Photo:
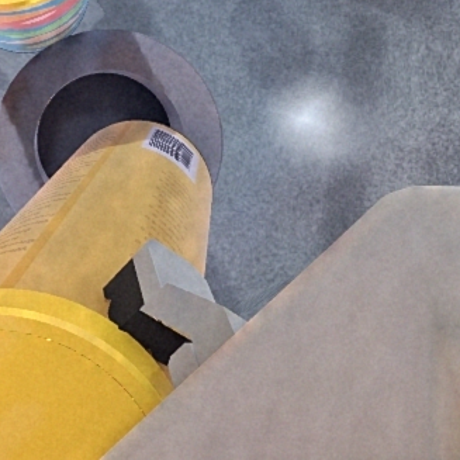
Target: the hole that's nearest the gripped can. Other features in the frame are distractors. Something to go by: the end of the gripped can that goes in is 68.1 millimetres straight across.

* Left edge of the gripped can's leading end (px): [67, 187]
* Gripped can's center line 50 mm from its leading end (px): [123, 226]
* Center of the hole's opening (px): [110, 144]
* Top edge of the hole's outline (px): [110, 69]
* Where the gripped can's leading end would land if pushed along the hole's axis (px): [136, 187]
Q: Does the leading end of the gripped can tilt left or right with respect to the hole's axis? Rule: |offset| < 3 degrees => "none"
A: Right
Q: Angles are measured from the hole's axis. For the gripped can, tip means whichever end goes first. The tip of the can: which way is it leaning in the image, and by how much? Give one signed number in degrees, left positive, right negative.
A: -14°
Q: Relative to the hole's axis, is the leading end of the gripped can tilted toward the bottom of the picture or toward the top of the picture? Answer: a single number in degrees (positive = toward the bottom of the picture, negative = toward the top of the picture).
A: -9
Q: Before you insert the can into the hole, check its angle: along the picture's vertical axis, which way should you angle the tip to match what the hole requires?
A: Down
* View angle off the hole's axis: 5 degrees
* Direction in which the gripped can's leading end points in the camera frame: [0.12, -0.19, 0.98]
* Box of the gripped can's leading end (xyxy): [67, 119, 212, 260]
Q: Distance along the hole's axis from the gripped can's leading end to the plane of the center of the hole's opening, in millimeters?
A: Hard to tell from nearly end-on: probably 0 to 25 mm. A look from the side would help.
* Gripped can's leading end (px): [139, 191]
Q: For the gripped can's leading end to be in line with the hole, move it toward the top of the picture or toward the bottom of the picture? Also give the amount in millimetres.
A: Up, 20.8 mm
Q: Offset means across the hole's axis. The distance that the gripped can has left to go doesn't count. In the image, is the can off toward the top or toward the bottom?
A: Bottom
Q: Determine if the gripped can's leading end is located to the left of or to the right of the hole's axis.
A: Right
